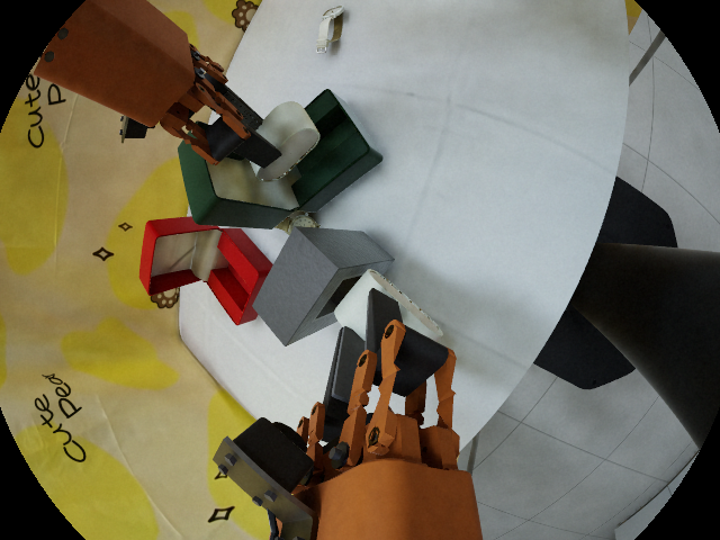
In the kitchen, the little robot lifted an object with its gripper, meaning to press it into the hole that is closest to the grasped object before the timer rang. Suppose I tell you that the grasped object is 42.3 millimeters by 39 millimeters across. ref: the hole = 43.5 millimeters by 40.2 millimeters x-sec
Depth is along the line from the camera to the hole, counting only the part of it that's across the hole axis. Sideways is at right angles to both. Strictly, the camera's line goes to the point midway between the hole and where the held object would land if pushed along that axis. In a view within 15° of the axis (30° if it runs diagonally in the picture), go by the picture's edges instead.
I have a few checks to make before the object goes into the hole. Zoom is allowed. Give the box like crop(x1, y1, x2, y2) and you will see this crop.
crop(280, 220, 420, 360)
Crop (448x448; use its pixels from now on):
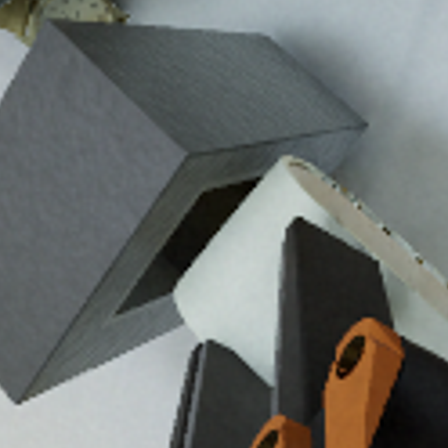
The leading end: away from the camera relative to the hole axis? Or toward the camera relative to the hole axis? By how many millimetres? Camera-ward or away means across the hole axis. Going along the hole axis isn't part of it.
Unclear from this view: probably between 23.0 mm toward and 8.0 mm toward. I'd look again from closer, or from another side.
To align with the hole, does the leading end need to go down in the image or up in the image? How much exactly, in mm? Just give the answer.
down, 11.0 mm
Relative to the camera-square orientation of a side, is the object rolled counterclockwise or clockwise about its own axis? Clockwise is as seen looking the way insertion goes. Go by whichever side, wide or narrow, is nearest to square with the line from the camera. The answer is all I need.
counterclockwise
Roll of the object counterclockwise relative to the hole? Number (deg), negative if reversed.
-9
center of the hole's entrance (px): [196, 243]
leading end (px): [233, 219]
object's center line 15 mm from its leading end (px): [277, 260]
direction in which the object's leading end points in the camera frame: [-0.71, -0.64, 0.28]
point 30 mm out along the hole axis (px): [278, 324]
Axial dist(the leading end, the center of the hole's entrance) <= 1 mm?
no
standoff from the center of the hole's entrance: 5.2 mm
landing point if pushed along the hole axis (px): [219, 205]
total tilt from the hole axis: 1°
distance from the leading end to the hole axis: 14.9 mm
